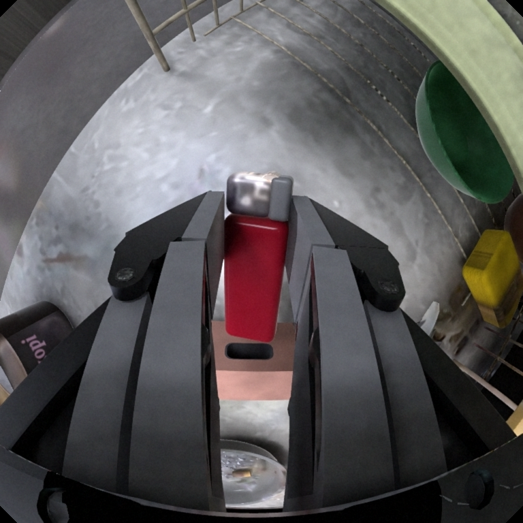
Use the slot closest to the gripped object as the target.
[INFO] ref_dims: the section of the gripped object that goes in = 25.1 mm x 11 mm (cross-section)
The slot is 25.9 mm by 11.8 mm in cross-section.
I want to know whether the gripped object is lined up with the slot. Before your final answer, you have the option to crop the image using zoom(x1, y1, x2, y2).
zoom(70, 100, 370, 400)
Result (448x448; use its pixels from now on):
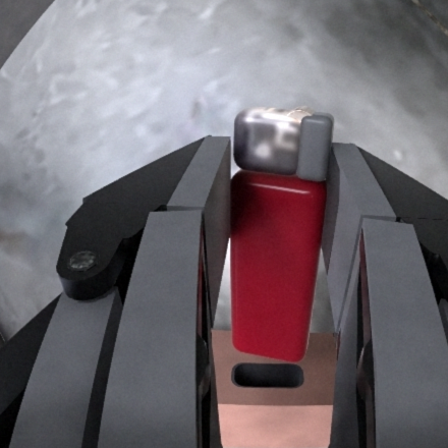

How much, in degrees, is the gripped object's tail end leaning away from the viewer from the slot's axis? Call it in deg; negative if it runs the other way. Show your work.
If it were straight, the gripped object would be seen about 43° from end-on
It's seen about 44° from end-on
Its tail end leans 44 - 43 = 1° away from the viewer, so its leading end points toward the viewer
Answer: 1

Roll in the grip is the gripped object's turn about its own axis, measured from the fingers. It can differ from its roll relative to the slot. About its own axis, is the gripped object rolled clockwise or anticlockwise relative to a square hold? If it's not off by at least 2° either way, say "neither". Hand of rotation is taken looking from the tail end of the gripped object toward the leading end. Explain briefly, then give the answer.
Across its leading end, its midline runs from (236, 344) to (302, 357)
Square in the fingers, that would run from (235, 349) to (303, 352)
So it's rolled about 13° clockwise
Answer: clockwise

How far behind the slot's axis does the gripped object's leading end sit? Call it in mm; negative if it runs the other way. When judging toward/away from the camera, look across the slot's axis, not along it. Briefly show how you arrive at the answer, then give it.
Leading end at (269, 351), slot at (267, 375)
Gap along the axis ≈ 20.7 mm
Pushed straight in, it lands at (267, 388)
Its miss has a component of 12.7 px toward the viewer
Scale that way ≈ 1.99 px/mm
Offset = 12.7 / 1.99 = 6.4 mm
Answer: -6.4

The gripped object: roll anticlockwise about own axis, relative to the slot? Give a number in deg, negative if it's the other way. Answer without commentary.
-14

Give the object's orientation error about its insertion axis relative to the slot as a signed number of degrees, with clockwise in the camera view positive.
14°

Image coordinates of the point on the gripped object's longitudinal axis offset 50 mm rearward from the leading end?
(278, 216)

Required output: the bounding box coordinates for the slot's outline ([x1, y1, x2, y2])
[234, 363, 300, 387]

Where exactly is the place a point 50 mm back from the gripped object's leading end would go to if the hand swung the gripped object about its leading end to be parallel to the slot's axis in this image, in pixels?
(275, 217)

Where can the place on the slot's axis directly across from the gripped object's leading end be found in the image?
(269, 338)
